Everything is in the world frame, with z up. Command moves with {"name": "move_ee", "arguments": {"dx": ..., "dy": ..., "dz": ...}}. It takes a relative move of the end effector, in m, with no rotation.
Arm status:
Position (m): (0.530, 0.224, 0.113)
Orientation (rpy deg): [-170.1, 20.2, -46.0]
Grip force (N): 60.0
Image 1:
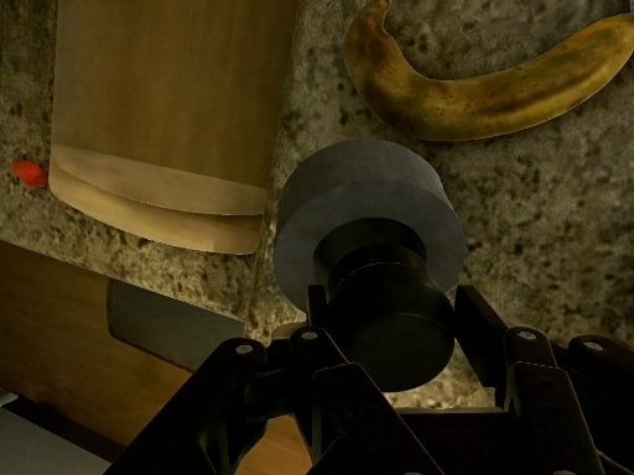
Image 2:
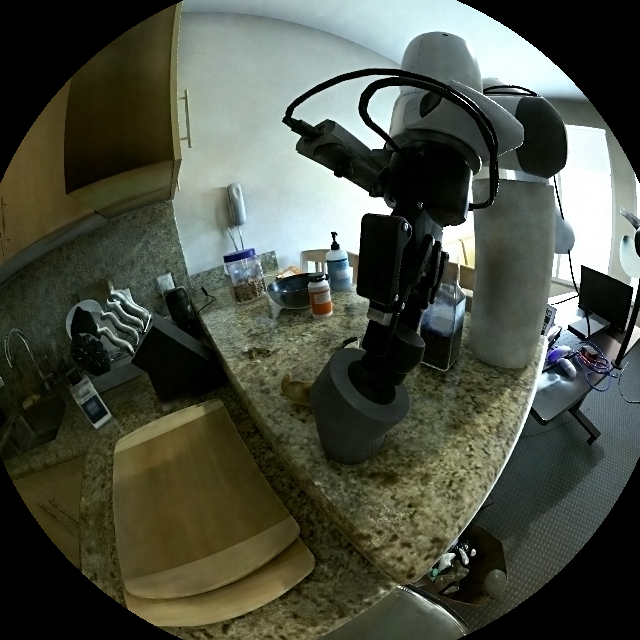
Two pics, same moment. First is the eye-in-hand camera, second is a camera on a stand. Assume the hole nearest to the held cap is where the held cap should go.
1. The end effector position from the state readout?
(0.530, 0.224, 0.113)
